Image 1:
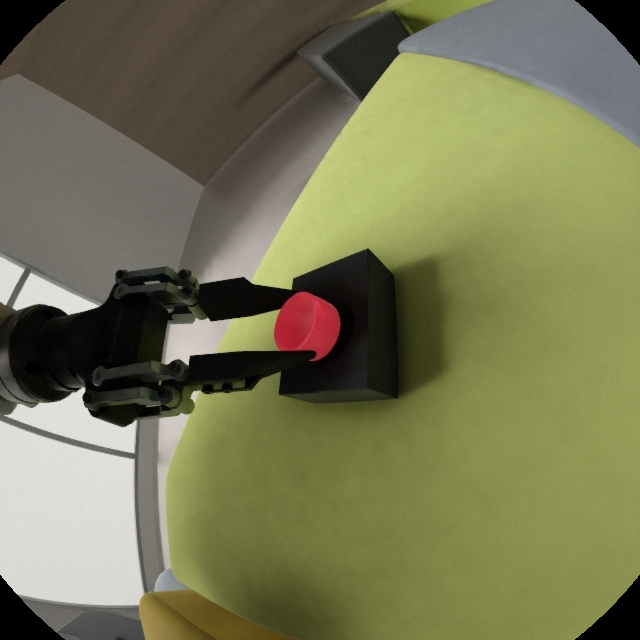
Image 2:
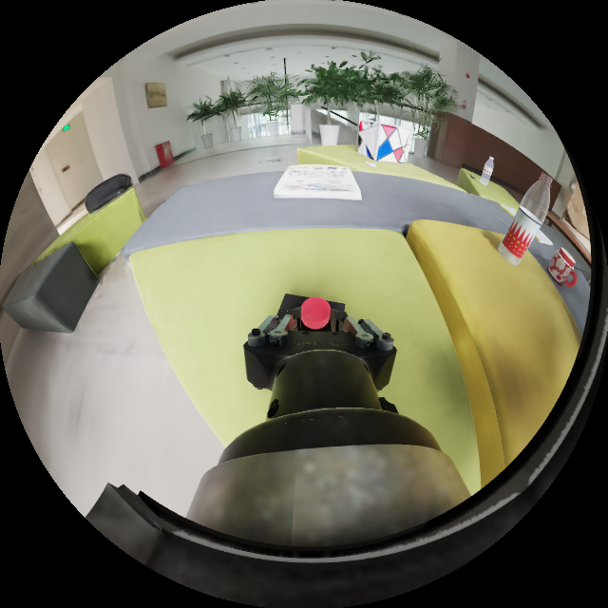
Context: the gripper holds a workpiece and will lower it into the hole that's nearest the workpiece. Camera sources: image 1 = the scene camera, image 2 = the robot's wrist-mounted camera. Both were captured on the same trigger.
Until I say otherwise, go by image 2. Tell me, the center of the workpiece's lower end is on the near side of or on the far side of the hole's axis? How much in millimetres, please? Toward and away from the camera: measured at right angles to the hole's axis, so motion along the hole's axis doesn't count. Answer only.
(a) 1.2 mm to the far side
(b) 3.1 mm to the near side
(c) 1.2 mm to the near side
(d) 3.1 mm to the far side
b

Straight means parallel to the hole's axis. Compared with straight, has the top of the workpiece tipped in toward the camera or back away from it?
It has tipped 5 degrees in toward the camera.

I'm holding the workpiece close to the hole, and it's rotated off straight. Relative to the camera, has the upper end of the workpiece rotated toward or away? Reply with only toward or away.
toward
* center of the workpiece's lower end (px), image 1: [319, 332]
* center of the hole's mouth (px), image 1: [325, 330]
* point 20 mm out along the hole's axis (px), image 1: [299, 316]
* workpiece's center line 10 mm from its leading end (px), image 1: [305, 326]
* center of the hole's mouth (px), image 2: [314, 315]
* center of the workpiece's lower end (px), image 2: [315, 317]
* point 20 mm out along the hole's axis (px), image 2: [315, 305]
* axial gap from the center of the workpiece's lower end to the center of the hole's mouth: 1.4 mm
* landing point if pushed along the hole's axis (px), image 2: [315, 318]
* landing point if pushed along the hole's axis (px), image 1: [321, 333]

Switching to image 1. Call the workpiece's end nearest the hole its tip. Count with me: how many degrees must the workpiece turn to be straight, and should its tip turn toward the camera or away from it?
3 degrees, away from the camera.
